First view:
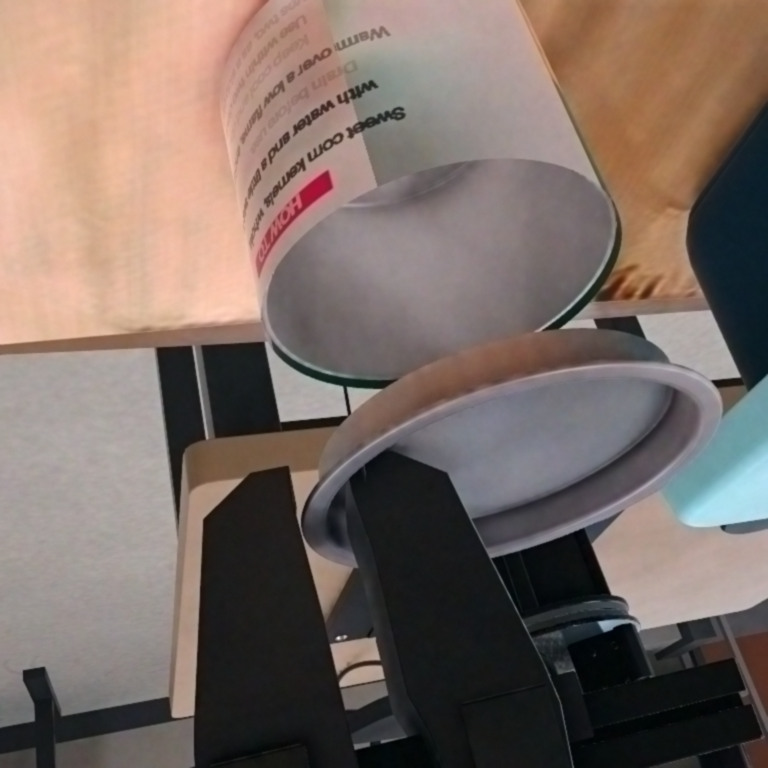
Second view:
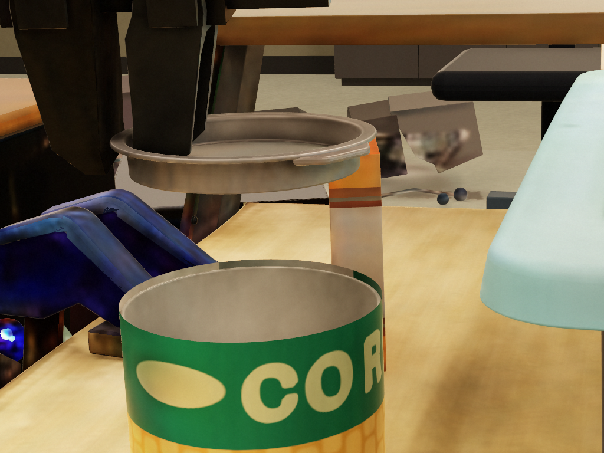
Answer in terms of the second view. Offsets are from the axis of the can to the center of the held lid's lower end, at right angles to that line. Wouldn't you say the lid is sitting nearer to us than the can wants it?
No
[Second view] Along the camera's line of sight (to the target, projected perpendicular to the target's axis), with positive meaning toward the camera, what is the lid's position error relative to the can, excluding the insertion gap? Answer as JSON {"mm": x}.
{"mm": -4.9}
